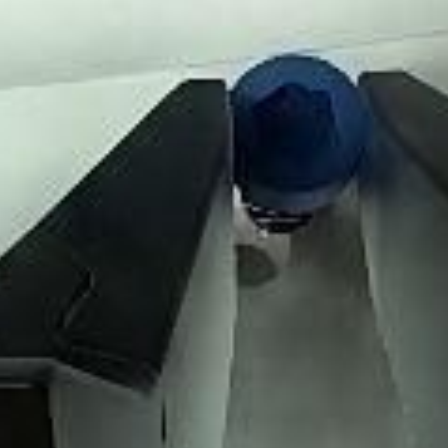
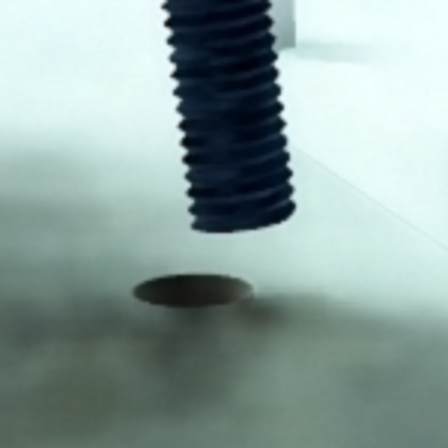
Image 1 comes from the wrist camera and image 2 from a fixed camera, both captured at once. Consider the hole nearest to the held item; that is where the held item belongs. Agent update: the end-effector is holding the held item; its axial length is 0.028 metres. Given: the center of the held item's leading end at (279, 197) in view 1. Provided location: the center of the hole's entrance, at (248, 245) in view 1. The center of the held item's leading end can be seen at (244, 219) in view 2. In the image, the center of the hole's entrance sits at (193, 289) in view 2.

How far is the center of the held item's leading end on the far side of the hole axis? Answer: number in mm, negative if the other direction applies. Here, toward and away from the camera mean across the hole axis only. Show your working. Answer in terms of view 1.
View 1: bottom at (279, 197), hole at (248, 245)
View 2: bottom at (244, 219), hole at (193, 289)
Let g be the gap along the axis, d the offset away from view 1's camera, and s the offset to the right in view 1
s ≈ 2.0 mm
In view 1 it looks 5.8 mm out along the axis: 0.29 g + 0.96 d - 0.02 s = 5.8
In view 2 it looks 5.2 mm out along the axis: 0.96 g - 0.03 d - 0.28 s = 5.2
Solving: g = 6.1 mm, d = 4.2 mm
Answer: 4.2
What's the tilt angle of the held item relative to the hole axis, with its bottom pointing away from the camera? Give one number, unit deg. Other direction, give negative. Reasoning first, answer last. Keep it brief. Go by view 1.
If it were straight, the held item would be seen about 19° from end-on
It's seen about 14° from end-on
Its upper end leans 19 - 14 = 5° closer to the camera, so its bottom points farther from the camera
Answer: 5
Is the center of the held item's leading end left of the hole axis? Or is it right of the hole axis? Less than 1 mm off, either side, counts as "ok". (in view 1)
right
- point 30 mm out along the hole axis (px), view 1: (269, 149)
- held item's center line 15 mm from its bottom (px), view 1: (287, 161)
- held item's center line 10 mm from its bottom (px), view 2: (227, 90)
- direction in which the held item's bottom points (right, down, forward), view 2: [0.07, 0.96, 0.28]
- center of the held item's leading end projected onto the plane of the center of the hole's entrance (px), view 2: (246, 296)
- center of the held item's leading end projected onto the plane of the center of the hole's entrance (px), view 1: (274, 215)
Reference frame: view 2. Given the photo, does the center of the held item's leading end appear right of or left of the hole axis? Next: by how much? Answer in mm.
4.0 mm right
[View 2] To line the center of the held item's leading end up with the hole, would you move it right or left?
left
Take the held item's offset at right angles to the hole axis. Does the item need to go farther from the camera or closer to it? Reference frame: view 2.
Farther from the camera, by 2.4 mm.
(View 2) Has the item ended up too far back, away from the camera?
No
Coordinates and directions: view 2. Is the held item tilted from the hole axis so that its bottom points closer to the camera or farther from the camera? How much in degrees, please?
1° closer
